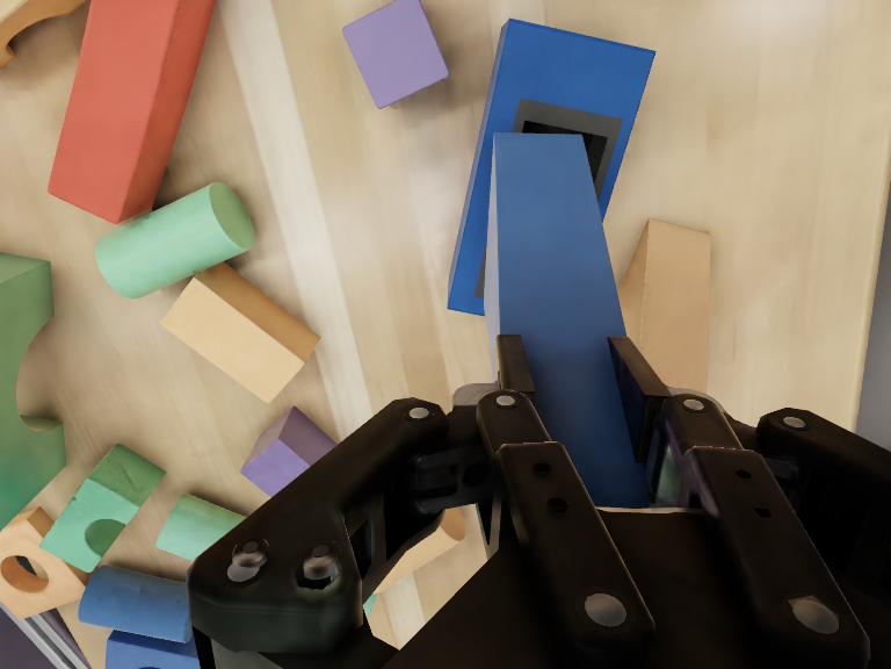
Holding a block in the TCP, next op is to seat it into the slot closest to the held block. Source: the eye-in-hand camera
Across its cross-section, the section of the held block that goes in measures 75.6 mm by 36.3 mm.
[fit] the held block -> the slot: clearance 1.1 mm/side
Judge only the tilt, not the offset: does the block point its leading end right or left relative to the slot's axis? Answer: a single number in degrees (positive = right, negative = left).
0

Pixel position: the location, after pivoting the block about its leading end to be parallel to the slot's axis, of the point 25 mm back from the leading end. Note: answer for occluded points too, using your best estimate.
(536, 239)

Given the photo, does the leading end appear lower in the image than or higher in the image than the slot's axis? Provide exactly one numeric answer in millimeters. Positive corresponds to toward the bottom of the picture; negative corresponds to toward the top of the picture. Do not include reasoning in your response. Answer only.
-1

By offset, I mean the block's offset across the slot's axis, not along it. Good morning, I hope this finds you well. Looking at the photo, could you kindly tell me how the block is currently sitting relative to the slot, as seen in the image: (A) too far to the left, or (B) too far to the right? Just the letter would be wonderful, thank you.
A

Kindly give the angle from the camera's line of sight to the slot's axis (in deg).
15

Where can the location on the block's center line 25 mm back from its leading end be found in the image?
(536, 237)

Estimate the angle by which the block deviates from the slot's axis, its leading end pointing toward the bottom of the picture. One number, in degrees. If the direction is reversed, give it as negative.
1

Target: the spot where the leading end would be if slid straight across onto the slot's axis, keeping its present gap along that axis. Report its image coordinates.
(551, 225)

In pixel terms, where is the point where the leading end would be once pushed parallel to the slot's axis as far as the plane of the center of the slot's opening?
(523, 212)

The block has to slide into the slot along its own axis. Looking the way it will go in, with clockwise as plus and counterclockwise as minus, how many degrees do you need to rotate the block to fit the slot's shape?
+9°

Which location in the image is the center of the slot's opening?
(543, 213)

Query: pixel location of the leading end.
(529, 224)

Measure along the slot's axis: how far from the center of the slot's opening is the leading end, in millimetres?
Can't tell exactly when looking along the axis: probably 0 to 28 mm. A look from the side would help.

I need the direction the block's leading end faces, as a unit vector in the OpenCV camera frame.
[0.02, -0.38, 0.92]
